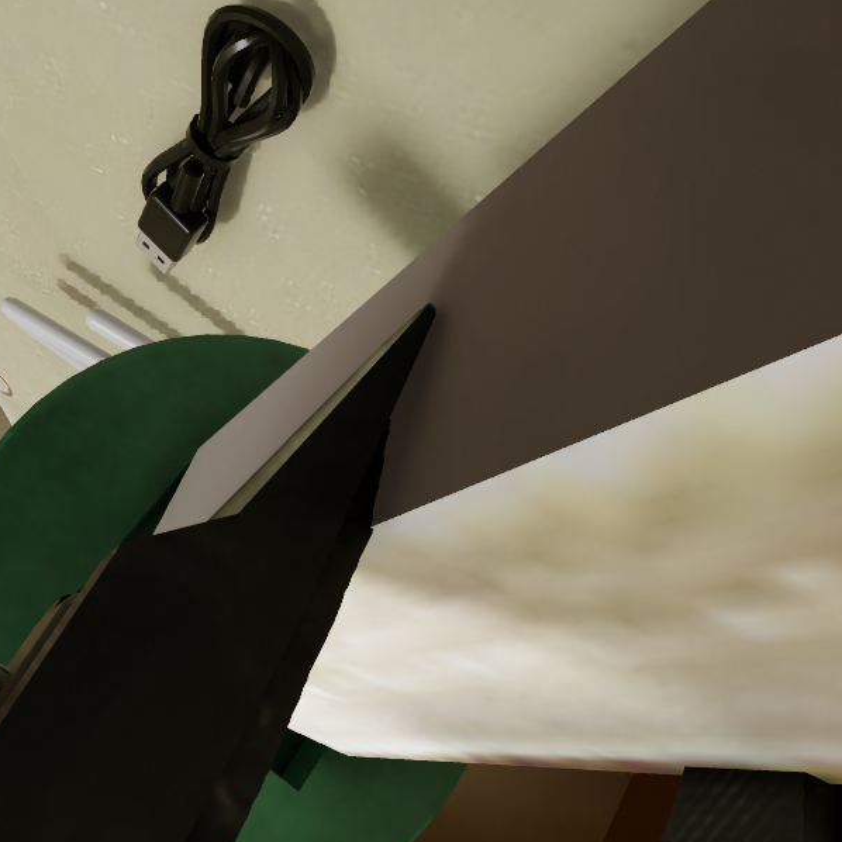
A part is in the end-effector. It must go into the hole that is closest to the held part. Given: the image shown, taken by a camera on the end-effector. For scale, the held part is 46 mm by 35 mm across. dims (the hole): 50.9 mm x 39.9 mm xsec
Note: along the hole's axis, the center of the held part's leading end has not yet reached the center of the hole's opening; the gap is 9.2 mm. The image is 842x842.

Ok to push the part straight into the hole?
No. Twist the part 12 deg clockwise, as seen from its tail end. Then guide it straight in.
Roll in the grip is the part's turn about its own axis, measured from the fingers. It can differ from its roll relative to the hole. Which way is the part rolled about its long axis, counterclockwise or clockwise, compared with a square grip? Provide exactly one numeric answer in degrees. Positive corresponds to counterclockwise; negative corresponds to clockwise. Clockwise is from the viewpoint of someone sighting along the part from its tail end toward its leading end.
6
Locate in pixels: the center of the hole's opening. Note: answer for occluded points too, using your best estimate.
(256, 607)
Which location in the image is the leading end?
(273, 601)
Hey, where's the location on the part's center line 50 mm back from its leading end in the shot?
(406, 558)
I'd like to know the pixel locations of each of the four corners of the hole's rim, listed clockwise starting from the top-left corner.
(215, 433), (417, 607), (298, 791), (63, 608)
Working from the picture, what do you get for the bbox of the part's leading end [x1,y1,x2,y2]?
[97, 448, 419, 755]
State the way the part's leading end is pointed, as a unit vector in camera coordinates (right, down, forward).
[-0.48, 0.26, 0.84]
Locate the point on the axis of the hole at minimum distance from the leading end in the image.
(273, 602)
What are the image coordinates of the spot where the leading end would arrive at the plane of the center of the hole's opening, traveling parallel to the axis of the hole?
(255, 606)
